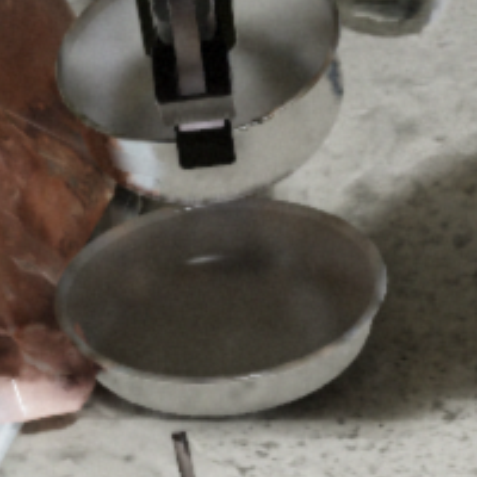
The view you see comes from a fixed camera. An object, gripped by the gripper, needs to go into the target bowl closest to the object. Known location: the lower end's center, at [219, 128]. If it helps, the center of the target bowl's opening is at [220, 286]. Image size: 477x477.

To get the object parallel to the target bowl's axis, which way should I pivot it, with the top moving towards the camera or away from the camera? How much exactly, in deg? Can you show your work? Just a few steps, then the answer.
Lower end at [219, 128]
10 mm back along its center line: [214, 108]
If it were straight, that would be at [217, 106]
The difference has a component of 1.9 px towards the camera
At about 1.34 px/mm, that's 1.9 / 1.34 = 1.4 mm
Its top leans asin(1.4 / 10) = 8° that way, so its lower end points away from the camera
Answer: Away, 8°
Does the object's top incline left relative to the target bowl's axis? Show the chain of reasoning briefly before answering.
Lower end at [219, 128]
10 mm back along its center line: [214, 108]
If it were straight, that would be at [217, 106]
The difference has a component of 3.1 px left
At about 2.58 px/mm, that's 3.1 / 2.58 = 1.2 mm
Its top leans asin(1.2 / 10) = 7° that way, so its lower end points right
Answer: Yes
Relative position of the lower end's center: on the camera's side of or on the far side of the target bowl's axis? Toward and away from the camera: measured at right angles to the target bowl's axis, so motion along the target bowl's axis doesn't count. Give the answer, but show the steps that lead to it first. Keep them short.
Lower end at [219, 128], target bowl at [220, 286]
Gap along the axis ≈ 84.7 mm
Pushed straight in, it lands at [238, 309]
Its miss has a component of 24.9 px towards the camera
Scale that way ≈ 1.37 px/mm
Offset = 24.9 / 1.37 = 18.2 mm
Answer: Camera's side
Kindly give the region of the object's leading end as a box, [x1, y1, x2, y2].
[104, 51, 334, 207]
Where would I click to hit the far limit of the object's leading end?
[209, 54]
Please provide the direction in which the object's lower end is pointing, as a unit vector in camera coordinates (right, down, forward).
[0.17, 0.70, 0.69]
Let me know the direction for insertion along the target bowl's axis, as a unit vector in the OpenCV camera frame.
[0.07, 0.81, 0.58]
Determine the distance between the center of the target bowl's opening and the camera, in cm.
214.2 cm
